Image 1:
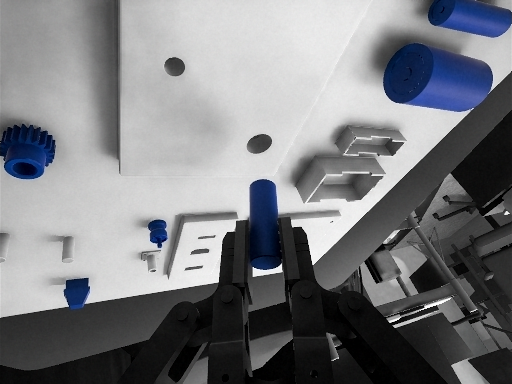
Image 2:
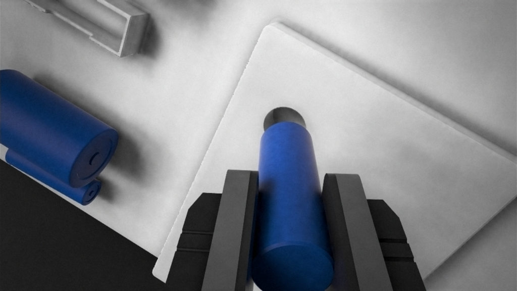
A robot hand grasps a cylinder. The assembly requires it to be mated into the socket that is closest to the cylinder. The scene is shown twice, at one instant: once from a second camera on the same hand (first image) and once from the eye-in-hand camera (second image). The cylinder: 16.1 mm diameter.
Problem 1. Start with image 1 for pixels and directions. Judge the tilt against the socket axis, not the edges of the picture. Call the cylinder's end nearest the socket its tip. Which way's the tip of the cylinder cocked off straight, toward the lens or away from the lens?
Away

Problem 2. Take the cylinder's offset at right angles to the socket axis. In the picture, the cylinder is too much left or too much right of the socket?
Too much left

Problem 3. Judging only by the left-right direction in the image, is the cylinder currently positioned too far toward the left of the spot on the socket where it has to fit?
Yes

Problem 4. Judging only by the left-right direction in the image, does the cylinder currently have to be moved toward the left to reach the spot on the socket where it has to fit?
No

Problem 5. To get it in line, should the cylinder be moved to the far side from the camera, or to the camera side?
To the camera side, 5 mm.

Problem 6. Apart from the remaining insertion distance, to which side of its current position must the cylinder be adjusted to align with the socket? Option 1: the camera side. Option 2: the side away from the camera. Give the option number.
1

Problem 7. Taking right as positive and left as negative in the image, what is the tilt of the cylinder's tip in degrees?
14.0°

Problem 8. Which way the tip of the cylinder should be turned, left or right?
It should be turned to the left.
